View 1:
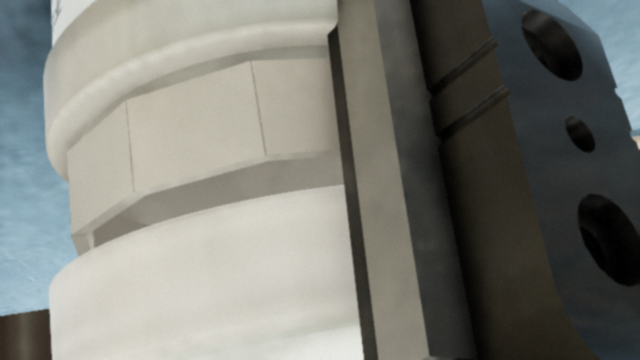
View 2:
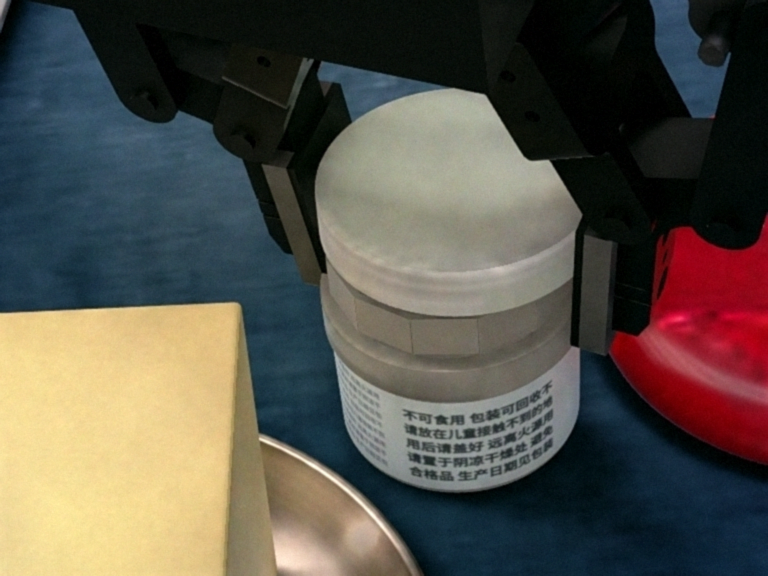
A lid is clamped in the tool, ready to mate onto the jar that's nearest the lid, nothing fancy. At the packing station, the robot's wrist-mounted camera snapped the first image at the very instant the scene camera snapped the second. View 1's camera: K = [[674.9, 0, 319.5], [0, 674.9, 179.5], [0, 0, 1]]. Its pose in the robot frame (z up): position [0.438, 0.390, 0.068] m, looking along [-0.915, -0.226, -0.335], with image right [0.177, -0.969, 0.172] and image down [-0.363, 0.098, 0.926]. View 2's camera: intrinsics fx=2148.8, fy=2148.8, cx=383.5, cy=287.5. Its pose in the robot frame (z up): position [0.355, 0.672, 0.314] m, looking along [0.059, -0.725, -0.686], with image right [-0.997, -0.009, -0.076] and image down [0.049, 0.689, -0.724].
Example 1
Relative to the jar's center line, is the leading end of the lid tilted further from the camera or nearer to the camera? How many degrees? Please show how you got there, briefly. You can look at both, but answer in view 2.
Leading end at [460, 219]
10 mm back along its center line: [458, 177]
If it were straight, that would be at [457, 178]
The difference has a component of 0.3 px further from the camera
At about 3.59 px/mm, that's 0.3 / 3.59 = 0.1 mm
Its rear end leans asin(0.1 / 10) = 1° that way, so its leading end points nearer to the camera
Answer: nearer, 1°
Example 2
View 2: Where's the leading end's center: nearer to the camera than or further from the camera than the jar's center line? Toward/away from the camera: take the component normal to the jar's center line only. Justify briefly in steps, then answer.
View 2: leading end at [460, 219], jar at [448, 234]
View 1: leading end at [293, 262], jar at [286, 232]
Let g be the gap along the axis, d the offset away from view 2's camera, and s the offset to the right in view 2
s ≈ 2.4 mm
In view 2 it looks 2.6 mm out along the axis: 0.74 g + 0.67 d = 2.6
In view 1 it looks 0.3 mm across the axis (right is positive): 0.99 d - 0.14 s = 0.3
Solving: g = 2.9 mm, d = 0.6 mm
Answer: further
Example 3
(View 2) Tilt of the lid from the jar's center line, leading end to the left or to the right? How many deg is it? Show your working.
Leading end at [460, 219]
10 mm back along its center line: [458, 177]
If it were straight, that would be at [457, 178]
The difference has a component of 0.7 px to the right
At about 5.52 px/mm, that's 0.7 / 5.52 = 0.1 mm
Its rear end leans asin(0.1 / 10) = 1° that way, so its leading end points to the left
Answer: left, 1°
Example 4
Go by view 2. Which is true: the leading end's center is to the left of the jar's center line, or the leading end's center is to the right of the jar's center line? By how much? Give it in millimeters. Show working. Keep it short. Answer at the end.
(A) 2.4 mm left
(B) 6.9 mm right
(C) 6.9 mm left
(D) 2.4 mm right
Leading end at [460, 219], jar at [448, 234]
Gap along the axis ≈ 3.0 mm
Pushed straight on, it lands at [461, 231]
Its miss has a component of 12.8 px to the right
Scale that way ≈ 5.4 px/mm
Offset = 12.8 / 5.4 = 2.4 mm
Answer: D
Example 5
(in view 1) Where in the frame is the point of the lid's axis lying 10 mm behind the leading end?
[308, 350]
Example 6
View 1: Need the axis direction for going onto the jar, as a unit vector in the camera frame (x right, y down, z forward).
[-0.17, -0.93, 0.33]
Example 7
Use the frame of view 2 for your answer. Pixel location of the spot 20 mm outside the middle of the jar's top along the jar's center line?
[442, 151]
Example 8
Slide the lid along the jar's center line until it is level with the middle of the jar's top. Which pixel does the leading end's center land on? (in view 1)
[289, 237]
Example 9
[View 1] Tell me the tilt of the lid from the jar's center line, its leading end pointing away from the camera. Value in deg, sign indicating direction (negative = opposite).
-1
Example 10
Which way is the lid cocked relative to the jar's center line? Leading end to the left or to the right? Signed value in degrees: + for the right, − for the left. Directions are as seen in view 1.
0
